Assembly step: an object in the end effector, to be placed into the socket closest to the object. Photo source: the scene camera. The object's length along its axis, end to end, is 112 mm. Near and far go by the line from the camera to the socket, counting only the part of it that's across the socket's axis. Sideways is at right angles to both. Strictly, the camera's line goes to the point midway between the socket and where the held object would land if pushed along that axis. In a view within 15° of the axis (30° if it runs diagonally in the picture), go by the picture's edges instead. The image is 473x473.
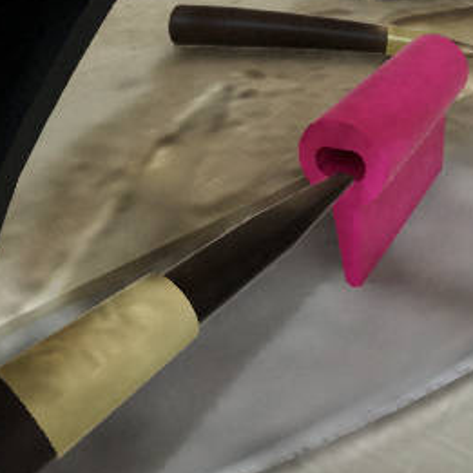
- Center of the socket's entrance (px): (340, 164)
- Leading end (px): (345, 177)
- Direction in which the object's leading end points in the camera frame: [0.60, -0.45, 0.66]
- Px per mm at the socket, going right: 6.7
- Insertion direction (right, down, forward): [0.52, -0.54, 0.67]
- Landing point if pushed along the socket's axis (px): (365, 156)
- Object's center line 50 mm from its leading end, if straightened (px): (74, 465)
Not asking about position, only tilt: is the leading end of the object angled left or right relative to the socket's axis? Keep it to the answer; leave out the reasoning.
Right
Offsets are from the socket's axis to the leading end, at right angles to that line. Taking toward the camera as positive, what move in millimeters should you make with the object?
-4.4 mm
